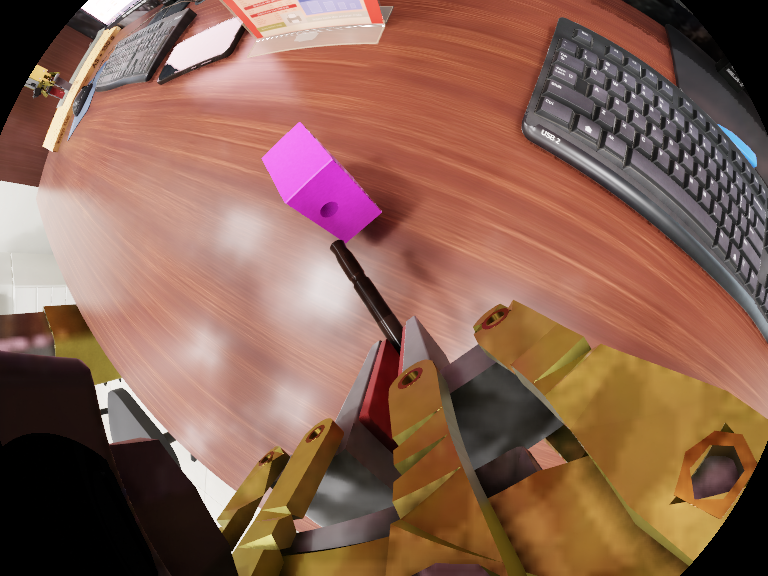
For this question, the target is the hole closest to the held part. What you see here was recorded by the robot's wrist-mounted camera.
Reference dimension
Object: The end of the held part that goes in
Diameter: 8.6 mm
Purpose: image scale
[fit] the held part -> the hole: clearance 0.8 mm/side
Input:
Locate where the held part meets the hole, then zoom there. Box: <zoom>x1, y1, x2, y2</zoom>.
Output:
<zoom>270, 170, 400, 300</zoom>
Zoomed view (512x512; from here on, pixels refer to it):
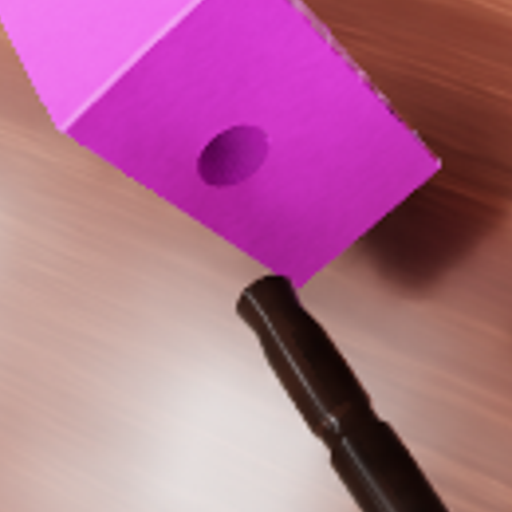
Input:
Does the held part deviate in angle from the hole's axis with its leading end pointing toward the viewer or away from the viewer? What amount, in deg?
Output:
7.3° toward
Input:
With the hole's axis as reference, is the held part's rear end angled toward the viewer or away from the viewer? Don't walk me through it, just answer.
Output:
away
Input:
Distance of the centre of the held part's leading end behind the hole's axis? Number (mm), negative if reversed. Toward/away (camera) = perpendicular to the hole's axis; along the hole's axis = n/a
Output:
5.5
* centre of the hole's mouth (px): (234, 156)
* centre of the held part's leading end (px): (260, 292)
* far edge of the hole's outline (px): (247, 178)
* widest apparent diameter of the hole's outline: 80 px
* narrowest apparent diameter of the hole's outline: 52 px
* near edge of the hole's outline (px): (219, 133)
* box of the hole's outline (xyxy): [197, 124, 269, 186]
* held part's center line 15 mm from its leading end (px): (321, 385)
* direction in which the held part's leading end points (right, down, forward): [-0.55, -0.79, 0.27]
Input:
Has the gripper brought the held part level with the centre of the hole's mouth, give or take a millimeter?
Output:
no
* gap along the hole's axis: 16.6 mm
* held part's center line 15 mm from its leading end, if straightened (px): (316, 379)
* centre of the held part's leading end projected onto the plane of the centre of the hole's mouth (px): (206, 207)
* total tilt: 7.3°
